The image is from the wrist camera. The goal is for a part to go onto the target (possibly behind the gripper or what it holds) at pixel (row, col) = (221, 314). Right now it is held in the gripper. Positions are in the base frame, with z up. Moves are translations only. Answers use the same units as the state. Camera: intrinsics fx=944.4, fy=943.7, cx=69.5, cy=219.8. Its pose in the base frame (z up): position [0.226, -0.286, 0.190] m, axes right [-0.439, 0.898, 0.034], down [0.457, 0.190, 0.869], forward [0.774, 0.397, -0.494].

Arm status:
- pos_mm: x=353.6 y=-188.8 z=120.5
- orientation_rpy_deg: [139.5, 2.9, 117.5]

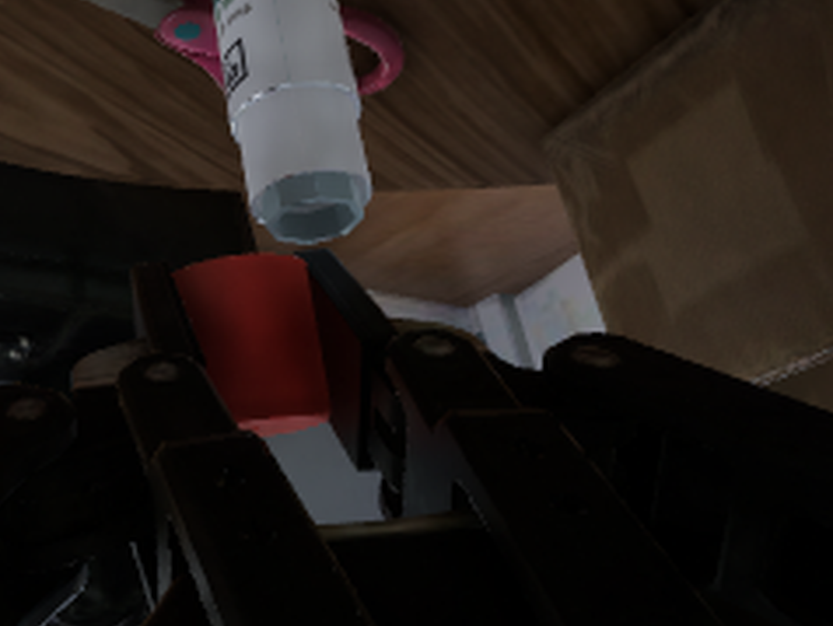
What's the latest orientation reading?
[139.5, 2.9, 117.5]
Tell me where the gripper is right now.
x=353.6 y=-188.8 z=120.5
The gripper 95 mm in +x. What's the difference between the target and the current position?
x=95.0 y=0.0 z=0.0
